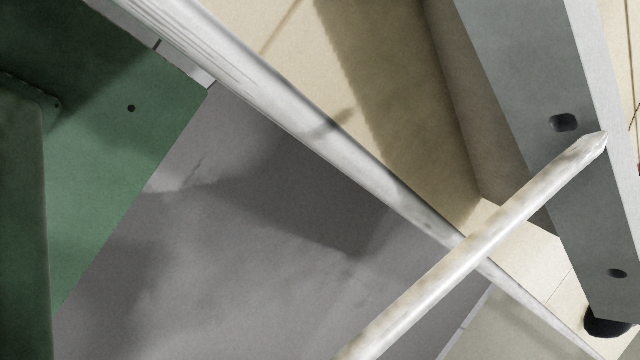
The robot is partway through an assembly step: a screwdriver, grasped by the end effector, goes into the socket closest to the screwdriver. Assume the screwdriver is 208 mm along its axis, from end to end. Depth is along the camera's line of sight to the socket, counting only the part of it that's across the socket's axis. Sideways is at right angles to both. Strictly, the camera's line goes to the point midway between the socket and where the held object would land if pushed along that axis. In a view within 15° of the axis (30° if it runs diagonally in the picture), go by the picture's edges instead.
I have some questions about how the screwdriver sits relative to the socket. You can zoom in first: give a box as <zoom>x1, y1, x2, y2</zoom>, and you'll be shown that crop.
<zoom>480, 60, 640, 220</zoom>
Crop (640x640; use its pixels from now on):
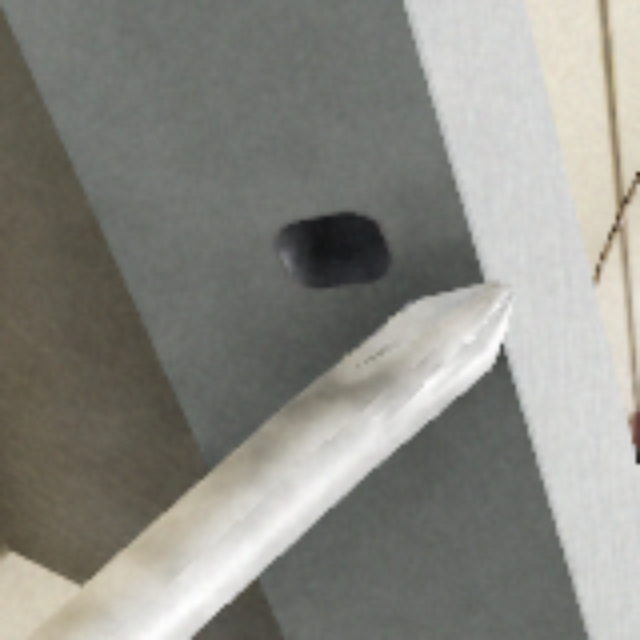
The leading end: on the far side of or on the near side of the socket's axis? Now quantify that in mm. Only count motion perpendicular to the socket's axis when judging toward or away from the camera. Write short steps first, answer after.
Leading end at (503, 288), socket at (333, 252)
Gap along the axis ≈ 4.6 mm
Pushed straight in, it lands at (510, 236)
Its miss has a component of 24.5 px to the near side
Scale that way ≈ 12.15 px/mm
Offset = 24.5 / 12.15 = 2.0 mm
So: 2.0 mm to the near side
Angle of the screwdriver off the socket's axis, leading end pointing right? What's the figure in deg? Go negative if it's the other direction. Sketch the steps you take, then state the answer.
Leading end at (503, 288)
20 mm back along its center line: (283, 486)
If it were straight, that would be at (470, 546)
The difference has a component of 194.2 px left
At about 21.76 px/mm, that's 194.2 / 21.76 = 8.9 mm
Its tail end leans asin(8.9 / 20) = 26° that way, so its leading end points right
So: +26
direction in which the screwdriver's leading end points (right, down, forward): [0.78, -0.59, 0.21]
